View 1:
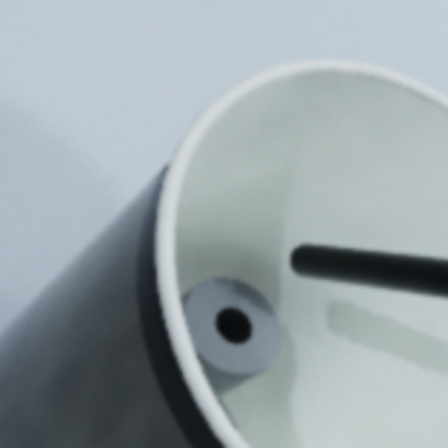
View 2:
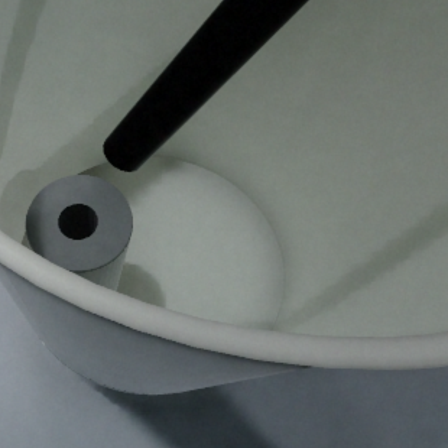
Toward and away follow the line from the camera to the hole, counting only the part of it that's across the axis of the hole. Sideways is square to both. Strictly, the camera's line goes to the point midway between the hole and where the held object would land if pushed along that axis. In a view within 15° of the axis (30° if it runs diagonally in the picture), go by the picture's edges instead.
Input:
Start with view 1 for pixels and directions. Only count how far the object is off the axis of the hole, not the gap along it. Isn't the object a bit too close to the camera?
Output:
Yes

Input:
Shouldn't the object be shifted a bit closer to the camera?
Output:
No

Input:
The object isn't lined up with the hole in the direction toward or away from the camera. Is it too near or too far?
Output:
Too near

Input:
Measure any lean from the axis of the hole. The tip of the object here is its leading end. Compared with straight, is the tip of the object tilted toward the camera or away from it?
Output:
The tip is tilted 22° away from the camera.

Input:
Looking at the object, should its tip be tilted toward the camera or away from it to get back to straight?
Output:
toward

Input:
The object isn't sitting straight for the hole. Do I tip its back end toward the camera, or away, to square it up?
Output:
Away

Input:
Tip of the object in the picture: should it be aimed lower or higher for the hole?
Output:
lower

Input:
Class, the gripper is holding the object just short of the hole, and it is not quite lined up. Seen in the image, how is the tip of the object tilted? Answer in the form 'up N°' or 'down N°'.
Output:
up 17°

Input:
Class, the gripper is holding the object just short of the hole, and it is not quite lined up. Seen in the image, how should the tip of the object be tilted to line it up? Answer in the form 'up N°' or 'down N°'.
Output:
down 17°
